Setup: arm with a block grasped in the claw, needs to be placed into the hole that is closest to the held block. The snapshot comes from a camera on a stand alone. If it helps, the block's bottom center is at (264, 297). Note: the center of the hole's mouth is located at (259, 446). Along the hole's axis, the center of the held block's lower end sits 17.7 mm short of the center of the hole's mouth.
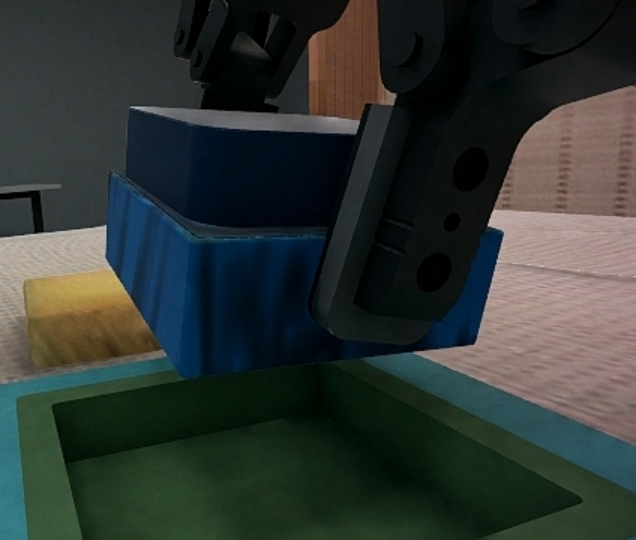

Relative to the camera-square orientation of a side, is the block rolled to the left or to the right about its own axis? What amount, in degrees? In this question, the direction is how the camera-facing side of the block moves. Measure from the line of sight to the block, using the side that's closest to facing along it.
Right, 29.4°

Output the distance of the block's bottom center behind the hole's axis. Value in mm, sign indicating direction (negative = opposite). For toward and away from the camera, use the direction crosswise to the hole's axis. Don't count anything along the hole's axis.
37.9

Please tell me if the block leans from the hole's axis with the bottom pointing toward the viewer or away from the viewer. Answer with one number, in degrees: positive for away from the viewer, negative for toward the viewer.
6.3

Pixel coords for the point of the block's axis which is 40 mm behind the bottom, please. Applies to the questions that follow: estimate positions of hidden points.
(287, 123)

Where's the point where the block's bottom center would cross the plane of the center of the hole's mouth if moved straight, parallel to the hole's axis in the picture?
(266, 369)
